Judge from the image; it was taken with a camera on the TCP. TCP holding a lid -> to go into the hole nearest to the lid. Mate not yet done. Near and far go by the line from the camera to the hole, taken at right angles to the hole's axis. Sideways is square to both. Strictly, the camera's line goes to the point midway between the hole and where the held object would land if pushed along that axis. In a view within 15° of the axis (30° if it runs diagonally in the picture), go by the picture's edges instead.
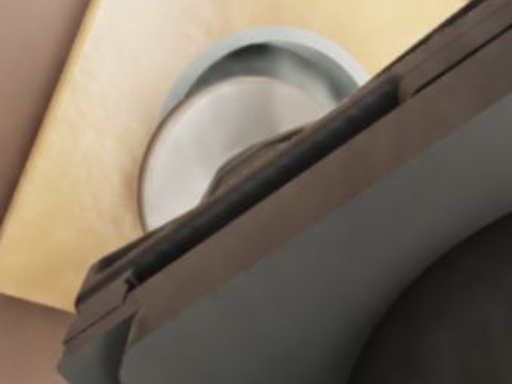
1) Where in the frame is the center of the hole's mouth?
(278, 152)
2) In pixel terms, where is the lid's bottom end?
(248, 187)
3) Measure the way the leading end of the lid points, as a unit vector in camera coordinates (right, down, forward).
[-0.28, 0.05, 0.96]
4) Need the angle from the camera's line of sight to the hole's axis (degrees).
23°
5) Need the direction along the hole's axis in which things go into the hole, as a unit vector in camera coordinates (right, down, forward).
[-0.28, 0.07, 0.96]
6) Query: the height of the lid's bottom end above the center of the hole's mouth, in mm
4.4 mm
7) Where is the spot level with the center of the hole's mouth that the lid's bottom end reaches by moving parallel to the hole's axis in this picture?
(243, 185)
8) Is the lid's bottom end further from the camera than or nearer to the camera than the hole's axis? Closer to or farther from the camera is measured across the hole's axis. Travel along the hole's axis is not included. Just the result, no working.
nearer
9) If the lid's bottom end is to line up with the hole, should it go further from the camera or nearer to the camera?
further
